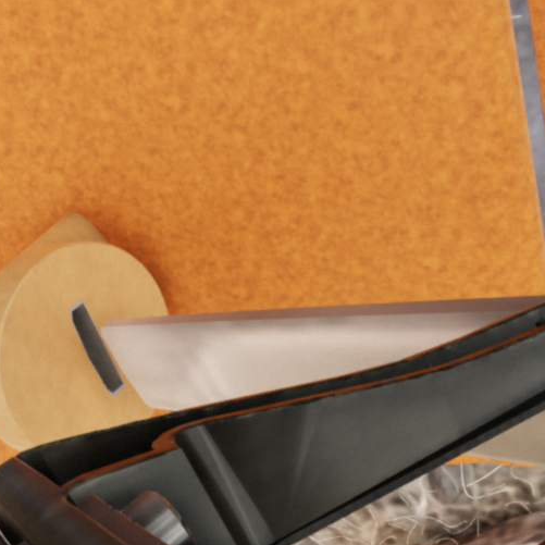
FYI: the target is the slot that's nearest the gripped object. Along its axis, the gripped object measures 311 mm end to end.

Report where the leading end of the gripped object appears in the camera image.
[129, 365]
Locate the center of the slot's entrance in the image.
[96, 350]
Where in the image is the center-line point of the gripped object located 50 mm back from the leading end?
[224, 372]
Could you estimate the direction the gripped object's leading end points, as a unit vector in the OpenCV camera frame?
[-0.65, 0.06, 0.76]
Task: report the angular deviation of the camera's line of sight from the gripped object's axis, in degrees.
26°
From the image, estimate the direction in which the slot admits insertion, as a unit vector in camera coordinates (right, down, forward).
[-0.85, 0.01, 0.53]
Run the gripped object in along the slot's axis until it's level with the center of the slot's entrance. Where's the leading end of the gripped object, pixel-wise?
[95, 363]
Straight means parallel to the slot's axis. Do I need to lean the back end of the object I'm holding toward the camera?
No.
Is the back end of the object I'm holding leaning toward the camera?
Yes.
